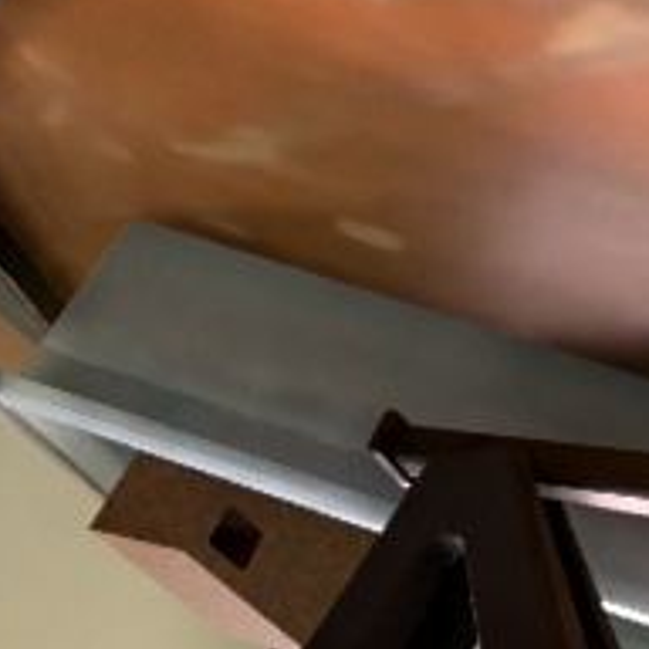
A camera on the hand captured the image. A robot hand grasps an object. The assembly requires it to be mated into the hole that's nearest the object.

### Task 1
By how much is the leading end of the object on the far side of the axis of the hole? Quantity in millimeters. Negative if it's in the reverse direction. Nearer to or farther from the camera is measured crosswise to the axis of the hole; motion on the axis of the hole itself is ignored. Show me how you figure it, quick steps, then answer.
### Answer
Leading end at (391, 447), hole at (236, 538)
Gap along the axis ≈ 55.5 mm
Pushed straight in, it lands at (176, 427)
Its miss has a component of 78.0 px towards the camera
Scale that way ≈ 3.85 px/mm
Offset = 78.0 / 3.85 = 20.3 mm
So: -20.3
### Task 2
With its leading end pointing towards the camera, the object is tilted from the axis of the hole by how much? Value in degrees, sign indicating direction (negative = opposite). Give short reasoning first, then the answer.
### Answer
If it were straight, the object would be seen about 50° from end-on
It's seen about 48° from end-on
Its back end leans 50 - 48 = 2° towards the camera, so its leading end points away from the camera
So: -2
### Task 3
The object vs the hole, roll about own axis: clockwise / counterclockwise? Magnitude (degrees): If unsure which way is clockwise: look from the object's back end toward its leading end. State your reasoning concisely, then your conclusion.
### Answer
Across its leading end, its midline runs from (380, 468) to (402, 426)
Matched to the hole, that would run from (380, 468) to (403, 426)
So it's rolled about 1° counterclockwise
So: 1° counterclockwise
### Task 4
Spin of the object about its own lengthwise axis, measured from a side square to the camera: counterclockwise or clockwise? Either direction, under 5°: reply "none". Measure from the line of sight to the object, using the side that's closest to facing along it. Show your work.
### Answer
Across its leading end, its midline runs from (380, 468) to (402, 426)
Square to the camera, that would run from (388, 472) to (395, 422)
So it's rolled about 29° clockwise
So: clockwise
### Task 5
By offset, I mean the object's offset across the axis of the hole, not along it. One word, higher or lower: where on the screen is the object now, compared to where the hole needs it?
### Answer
higher
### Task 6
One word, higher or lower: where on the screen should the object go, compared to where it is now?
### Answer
lower
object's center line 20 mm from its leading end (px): (495, 461)
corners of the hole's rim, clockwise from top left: (229, 503), (264, 534), (243, 572), (207, 542)
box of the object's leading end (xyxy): [361, 406, 420, 487]
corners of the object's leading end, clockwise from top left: (384, 406), (420, 446), (398, 487), (361, 448)
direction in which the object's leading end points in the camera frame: [-0.70, -0.06, 0.71]
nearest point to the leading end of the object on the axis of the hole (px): (450, 582)
